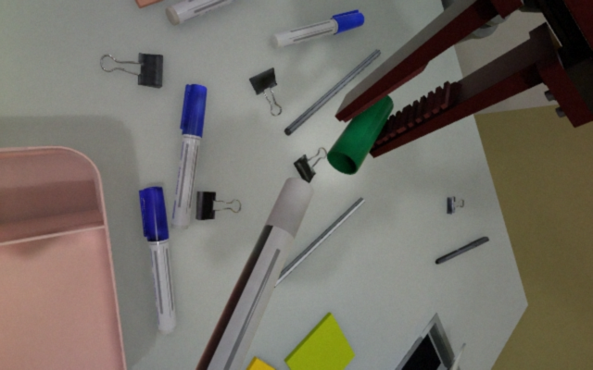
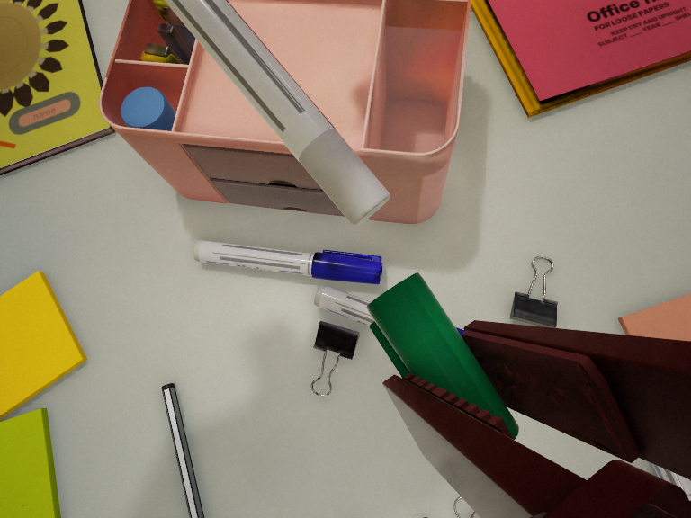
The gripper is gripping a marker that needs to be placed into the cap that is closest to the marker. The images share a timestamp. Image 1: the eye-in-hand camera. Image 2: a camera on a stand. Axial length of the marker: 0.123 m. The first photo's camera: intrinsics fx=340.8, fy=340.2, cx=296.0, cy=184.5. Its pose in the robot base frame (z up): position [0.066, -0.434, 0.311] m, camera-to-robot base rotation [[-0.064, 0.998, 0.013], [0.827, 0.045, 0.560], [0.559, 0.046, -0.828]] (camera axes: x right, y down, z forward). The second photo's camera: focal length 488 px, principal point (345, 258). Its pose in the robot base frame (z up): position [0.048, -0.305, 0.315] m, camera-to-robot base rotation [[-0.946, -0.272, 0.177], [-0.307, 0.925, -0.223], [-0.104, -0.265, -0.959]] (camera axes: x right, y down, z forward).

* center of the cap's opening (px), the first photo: (342, 162)
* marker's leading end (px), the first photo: (300, 185)
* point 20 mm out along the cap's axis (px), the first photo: (320, 195)
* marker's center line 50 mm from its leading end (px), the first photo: (250, 295)
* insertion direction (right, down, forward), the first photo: [0.52, -0.74, 0.43]
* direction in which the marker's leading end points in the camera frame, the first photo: [0.37, -0.81, 0.47]
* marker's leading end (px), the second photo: (373, 211)
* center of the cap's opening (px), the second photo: (392, 290)
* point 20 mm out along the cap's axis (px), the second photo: (349, 226)
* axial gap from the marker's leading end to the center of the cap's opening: 21.2 mm
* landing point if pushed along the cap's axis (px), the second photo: (417, 275)
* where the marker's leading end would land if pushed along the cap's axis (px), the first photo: (323, 151)
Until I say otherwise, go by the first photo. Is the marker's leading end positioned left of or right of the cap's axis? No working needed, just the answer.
left
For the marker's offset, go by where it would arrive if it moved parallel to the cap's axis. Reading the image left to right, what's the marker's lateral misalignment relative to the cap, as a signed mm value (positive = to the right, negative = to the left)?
-9.9 mm
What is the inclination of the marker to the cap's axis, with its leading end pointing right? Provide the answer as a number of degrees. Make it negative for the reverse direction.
-9
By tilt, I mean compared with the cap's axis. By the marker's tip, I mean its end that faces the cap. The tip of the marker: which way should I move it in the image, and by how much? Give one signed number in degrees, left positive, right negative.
-9°
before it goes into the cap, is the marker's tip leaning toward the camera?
no
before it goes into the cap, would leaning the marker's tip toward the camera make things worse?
no
